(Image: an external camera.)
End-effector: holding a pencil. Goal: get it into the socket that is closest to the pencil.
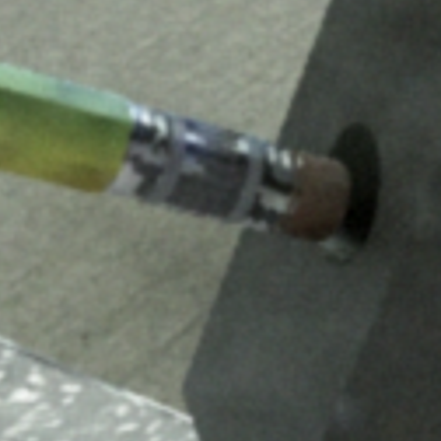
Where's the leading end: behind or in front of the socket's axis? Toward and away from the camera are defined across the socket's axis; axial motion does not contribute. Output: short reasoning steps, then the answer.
Leading end at [331, 203], socket at [346, 195]
Gap along the axis ≈ 1.9 mm
Pushed straight in, it lands at [352, 206]
Its miss has a component of 7.6 px toward the viewer
Scale that way ≈ 5.1 px/mm
Offset = 7.6 / 5.1 = 1.5 mm
=> in front
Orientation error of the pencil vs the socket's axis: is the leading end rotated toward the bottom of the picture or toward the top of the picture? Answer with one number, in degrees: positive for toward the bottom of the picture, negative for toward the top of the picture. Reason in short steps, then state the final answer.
Leading end at [331, 203]
20 mm back along its center line: [104, 144]
If it were straight, that would be at [96, 164]
The difference has a component of 21.4 px toward the top of the picture
At about 13.11 px/mm, that's 21.4 / 13.11 = 1.6 mm
Its tail end leans asin(1.6 / 20) = 5° that way, so its leading end points toward the bottom of the picture
=> 5
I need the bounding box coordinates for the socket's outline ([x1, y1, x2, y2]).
[315, 123, 380, 267]
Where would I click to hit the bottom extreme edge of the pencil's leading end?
[321, 243]
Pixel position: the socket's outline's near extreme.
[378, 200]
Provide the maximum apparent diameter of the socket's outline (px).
146 px
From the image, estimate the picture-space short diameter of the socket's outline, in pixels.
61 px
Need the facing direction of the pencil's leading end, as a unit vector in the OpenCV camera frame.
[0.81, 0.26, 0.53]
